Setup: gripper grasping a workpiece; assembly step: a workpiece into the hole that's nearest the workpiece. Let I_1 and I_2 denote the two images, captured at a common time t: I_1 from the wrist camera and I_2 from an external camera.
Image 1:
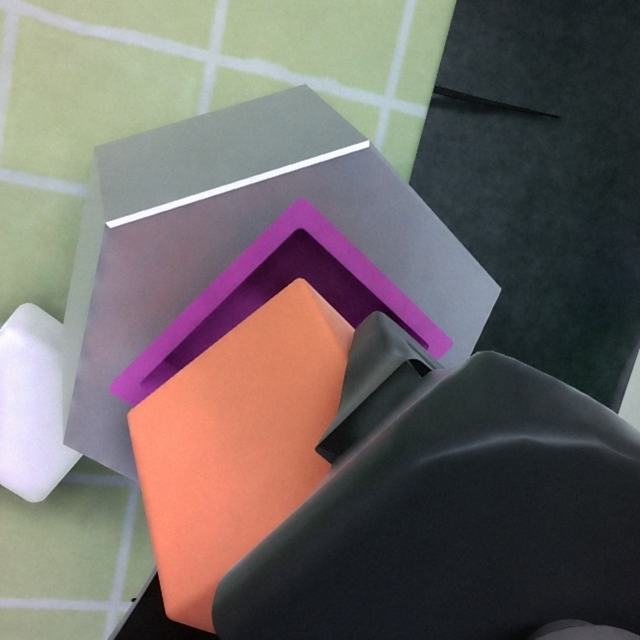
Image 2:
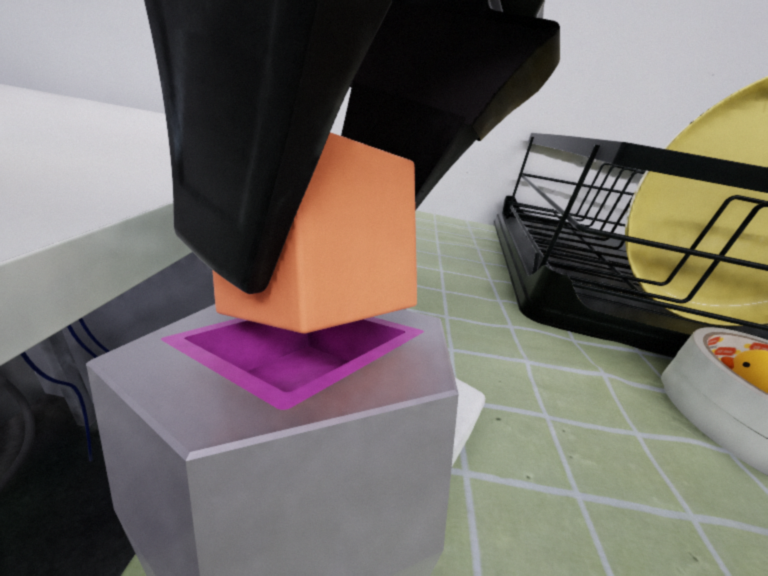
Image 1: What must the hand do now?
Tilt the workpiece's tail end 8° nearer to the camera, pivoting on its leading end. Turn it 4° anticlockwise, as seen from its tail end. Move the workpiece 4.7 mm to the right. Then push it straight in.
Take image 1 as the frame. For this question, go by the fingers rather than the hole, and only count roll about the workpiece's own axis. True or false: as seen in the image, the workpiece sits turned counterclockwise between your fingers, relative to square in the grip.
False
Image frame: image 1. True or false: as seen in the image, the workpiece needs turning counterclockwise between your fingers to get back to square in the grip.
True
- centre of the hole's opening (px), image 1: x=292, y=365
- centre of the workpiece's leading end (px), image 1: x=276, y=395
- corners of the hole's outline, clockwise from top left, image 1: x=137, y=385, x=299, y=224, x=431, y=346, x=287, y=477
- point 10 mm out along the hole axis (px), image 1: x=309, y=399
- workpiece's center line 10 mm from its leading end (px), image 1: x=293, y=438
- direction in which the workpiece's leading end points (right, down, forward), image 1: [-0.32, -0.61, 0.72]
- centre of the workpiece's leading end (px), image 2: x=319, y=310
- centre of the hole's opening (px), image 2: x=301, y=334
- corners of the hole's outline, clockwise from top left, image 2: x=182, y=337, x=308, y=304, x=407, y=331, x=287, y=393
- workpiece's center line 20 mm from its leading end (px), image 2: x=315, y=228
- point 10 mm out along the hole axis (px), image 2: x=300, y=294
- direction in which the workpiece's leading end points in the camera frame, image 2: [0.02, 0.99, 0.11]
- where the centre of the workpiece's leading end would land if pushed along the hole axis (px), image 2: x=319, y=331
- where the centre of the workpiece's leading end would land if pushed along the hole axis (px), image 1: x=268, y=376
